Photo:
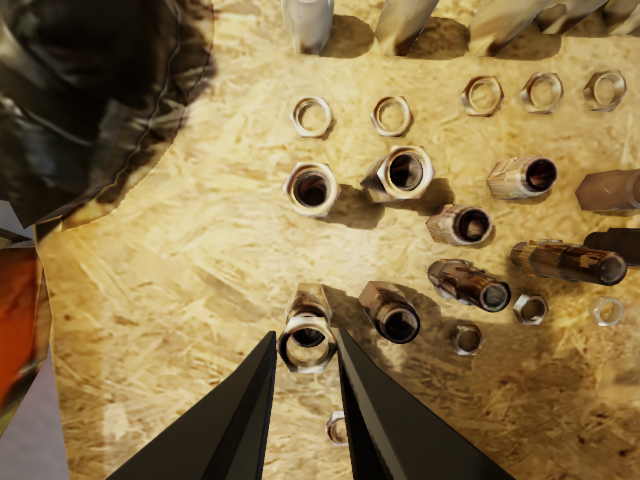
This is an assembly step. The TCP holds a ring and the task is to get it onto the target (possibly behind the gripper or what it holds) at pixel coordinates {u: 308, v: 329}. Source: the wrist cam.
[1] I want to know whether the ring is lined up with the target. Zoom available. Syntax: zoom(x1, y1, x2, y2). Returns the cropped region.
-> zoom(230, 250, 360, 380)
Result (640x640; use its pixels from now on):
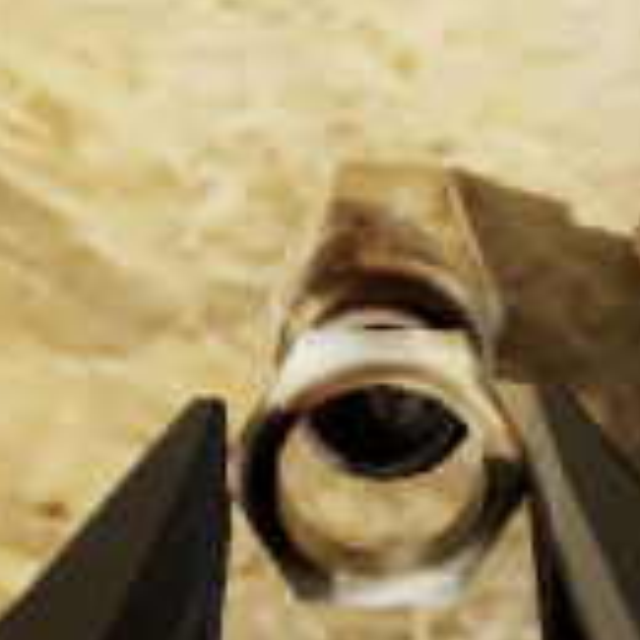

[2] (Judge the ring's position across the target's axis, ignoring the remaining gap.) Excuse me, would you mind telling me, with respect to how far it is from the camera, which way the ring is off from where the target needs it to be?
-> Too near the camera

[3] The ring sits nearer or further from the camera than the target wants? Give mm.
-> Nearer, 1.6 mm.
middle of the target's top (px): [384, 389]

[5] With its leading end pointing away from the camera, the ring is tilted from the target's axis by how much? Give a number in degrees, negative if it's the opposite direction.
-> -2.9
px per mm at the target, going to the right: 9.2
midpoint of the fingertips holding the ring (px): [381, 445]
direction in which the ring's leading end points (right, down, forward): [-0.05, -0.14, 0.99]
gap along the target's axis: 16.4 mm
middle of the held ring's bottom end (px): [381, 456]
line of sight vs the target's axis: 26.6 deg
